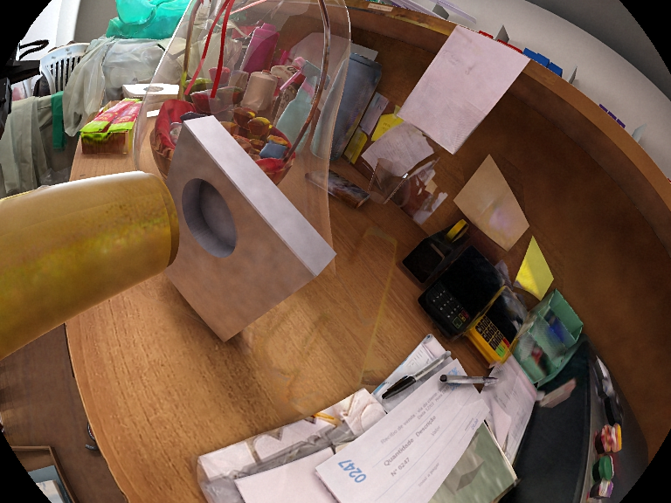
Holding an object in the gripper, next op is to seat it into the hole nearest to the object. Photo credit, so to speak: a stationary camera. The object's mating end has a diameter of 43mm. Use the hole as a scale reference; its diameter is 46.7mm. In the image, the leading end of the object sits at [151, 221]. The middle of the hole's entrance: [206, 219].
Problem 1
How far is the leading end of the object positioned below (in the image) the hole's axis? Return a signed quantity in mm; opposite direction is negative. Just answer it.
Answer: -11.7

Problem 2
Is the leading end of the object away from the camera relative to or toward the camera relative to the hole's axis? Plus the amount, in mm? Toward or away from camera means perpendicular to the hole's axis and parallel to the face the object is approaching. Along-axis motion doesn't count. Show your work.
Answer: Leading end at [151, 221], hole at [206, 219]
Gap along the axis ≈ 35.1 mm
Pushed straight in, it lands at [211, 192]
Its miss has a component of 15.6 px toward the camera
Scale that way ≈ 1.04 px/mm
Offset = 15.6 / 1.04 = 15.0 mm
So: Toward, 15.0 mm

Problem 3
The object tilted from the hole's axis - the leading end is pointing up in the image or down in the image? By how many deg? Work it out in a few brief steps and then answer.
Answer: Leading end at [151, 221]
30 mm back along its center line: [88, 241]
If it were straight, that would be at [91, 257]
The difference has a component of 13.7 px up in the image
At about 2.72 px/mm, that's 13.7 / 2.72 = 5.0 mm
Its back end leans asin(5.0 / 30) = 10° that way, so its leading end points down in the image
So: Down, 10°

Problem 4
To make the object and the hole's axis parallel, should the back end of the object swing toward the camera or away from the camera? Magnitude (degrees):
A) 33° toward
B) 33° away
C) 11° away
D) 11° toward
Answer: C

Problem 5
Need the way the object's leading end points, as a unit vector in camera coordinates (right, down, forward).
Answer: [0.32, -0.29, 0.90]

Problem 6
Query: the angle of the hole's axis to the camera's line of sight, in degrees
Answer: 59°

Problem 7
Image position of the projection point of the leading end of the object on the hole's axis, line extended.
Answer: [153, 250]
